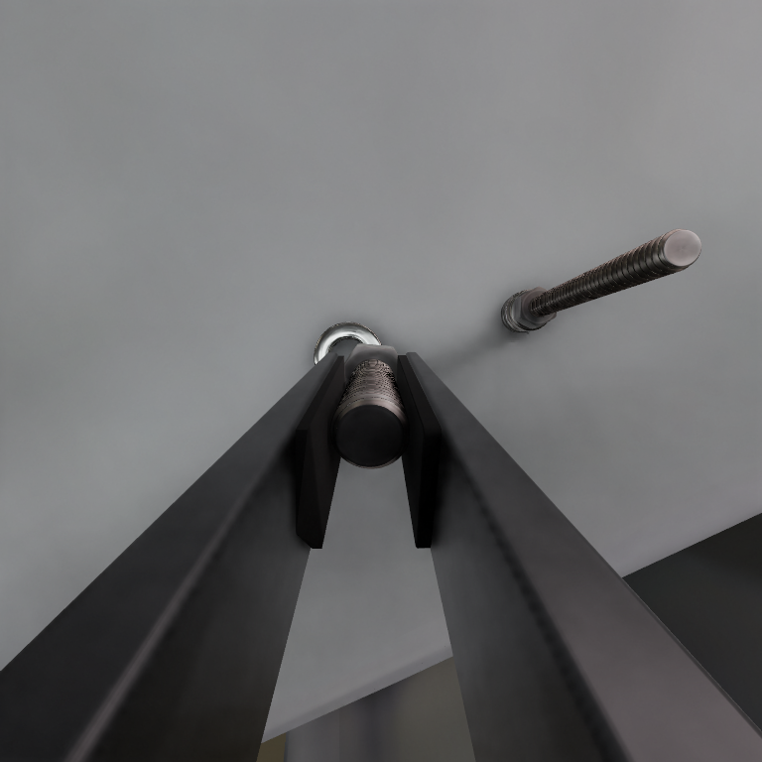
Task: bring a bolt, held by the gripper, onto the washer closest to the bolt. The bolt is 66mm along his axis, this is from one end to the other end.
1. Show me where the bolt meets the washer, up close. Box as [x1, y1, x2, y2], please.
[280, 290, 490, 500]
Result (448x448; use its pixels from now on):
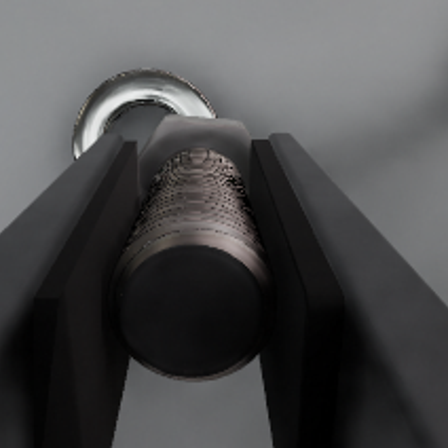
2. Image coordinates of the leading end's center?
(199, 181)
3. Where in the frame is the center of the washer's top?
(146, 144)
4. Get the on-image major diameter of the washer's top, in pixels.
153
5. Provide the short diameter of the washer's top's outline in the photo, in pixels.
150
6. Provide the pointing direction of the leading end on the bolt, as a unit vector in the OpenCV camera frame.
[-0.02, -0.24, 0.97]
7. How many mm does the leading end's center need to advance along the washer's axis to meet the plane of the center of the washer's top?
Hard to tell when looking along the axis: about 0 to 13 mm. A look from the side would settle it.
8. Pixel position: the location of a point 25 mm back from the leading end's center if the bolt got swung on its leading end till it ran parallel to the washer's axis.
(187, 185)
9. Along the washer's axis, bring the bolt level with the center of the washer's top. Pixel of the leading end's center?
(200, 180)
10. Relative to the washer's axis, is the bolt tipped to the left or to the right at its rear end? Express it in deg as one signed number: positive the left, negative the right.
-4
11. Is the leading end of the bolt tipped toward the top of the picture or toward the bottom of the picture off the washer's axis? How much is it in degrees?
10° up
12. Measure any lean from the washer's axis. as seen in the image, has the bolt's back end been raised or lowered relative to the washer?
it's been lowered.
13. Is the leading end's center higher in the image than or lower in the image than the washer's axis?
lower
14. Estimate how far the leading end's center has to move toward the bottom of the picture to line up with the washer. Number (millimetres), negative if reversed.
-8
